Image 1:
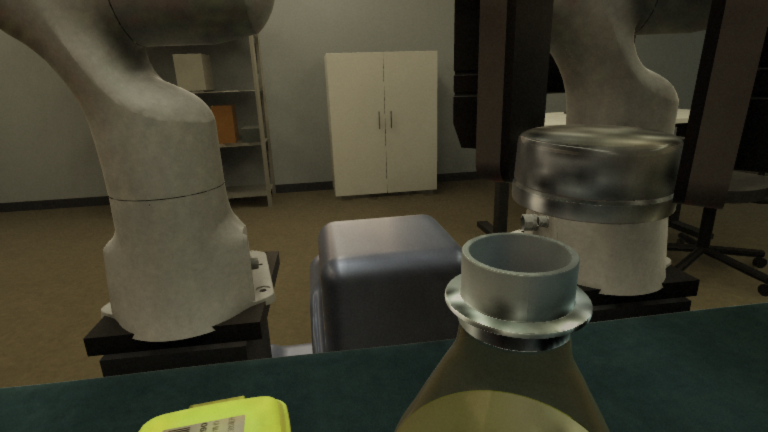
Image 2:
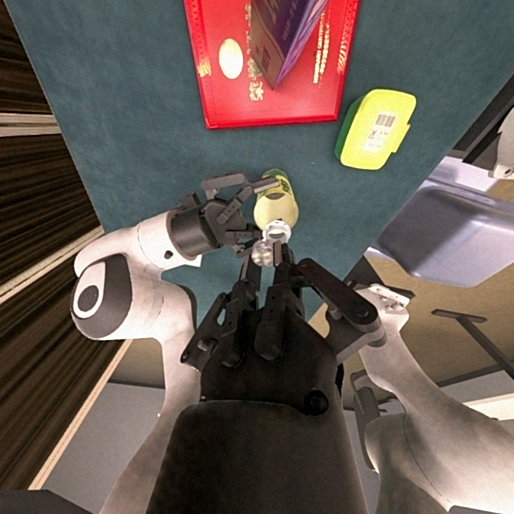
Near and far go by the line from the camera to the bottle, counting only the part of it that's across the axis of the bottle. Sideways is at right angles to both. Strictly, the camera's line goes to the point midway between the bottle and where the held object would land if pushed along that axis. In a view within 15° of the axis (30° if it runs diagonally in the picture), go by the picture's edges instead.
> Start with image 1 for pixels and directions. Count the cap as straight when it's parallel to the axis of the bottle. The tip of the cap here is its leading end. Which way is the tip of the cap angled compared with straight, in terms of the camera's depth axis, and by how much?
Away from the camera, 2°

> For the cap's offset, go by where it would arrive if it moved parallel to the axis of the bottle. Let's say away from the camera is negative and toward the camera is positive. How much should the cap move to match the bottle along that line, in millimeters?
-6 mm

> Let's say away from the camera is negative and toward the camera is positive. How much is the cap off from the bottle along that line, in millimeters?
+6 mm

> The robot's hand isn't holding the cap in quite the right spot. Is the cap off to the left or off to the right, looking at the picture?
It's off to the right.

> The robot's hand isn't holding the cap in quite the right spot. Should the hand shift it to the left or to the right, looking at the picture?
It should shift it to the left.

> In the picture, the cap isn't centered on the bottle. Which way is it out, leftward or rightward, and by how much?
Rightward, 12 mm
